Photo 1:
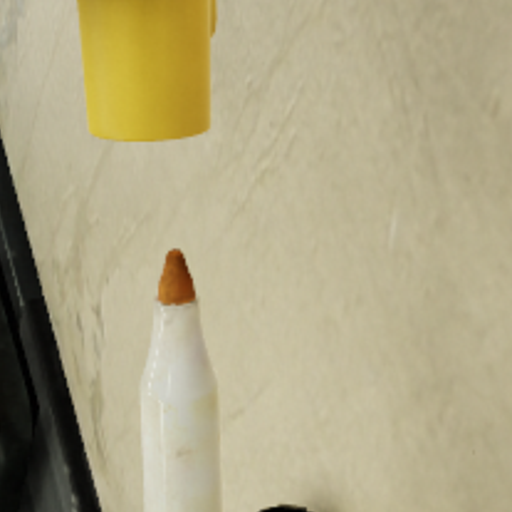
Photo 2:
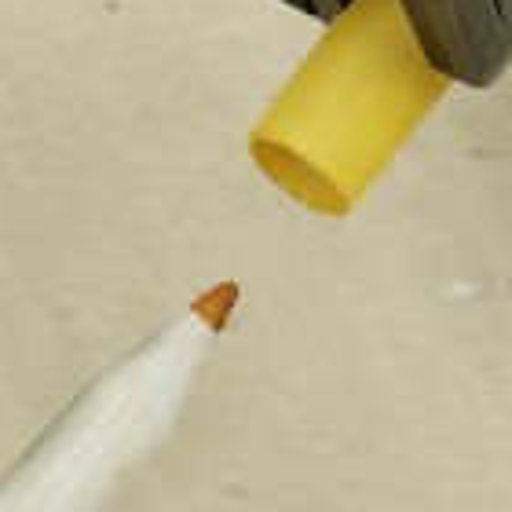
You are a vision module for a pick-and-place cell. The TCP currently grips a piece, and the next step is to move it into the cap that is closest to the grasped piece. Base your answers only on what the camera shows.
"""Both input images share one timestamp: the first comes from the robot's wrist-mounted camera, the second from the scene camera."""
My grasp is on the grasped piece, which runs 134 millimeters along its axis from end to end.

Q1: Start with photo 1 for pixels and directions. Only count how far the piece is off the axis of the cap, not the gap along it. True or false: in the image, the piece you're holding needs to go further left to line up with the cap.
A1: True
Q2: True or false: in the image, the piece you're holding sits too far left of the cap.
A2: False
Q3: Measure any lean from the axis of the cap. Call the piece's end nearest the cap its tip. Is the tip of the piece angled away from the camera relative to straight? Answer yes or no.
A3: no
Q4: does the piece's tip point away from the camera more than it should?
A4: no
